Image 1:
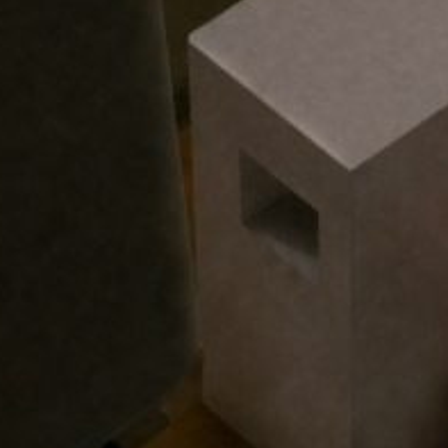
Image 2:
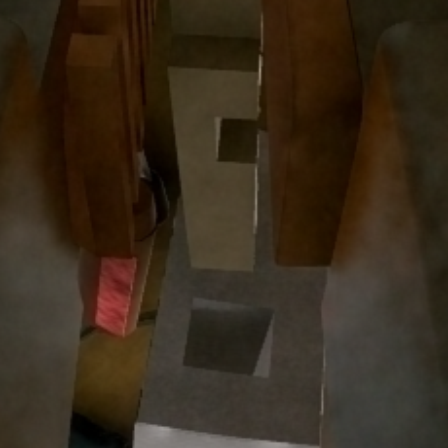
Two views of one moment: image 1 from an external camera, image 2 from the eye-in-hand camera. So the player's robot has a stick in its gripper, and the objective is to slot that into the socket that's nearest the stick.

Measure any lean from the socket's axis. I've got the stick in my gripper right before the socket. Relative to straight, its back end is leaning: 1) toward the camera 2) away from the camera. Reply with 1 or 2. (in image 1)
1
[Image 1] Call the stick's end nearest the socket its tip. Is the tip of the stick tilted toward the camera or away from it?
away
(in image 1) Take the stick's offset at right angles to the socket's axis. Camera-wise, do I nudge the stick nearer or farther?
nearer
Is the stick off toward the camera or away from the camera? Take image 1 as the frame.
away from the camera
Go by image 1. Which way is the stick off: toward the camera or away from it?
Away from the camera, 3 mm.
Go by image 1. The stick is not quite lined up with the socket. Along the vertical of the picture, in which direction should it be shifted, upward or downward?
Upward
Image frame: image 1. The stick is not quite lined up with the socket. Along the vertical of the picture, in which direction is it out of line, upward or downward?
Downward
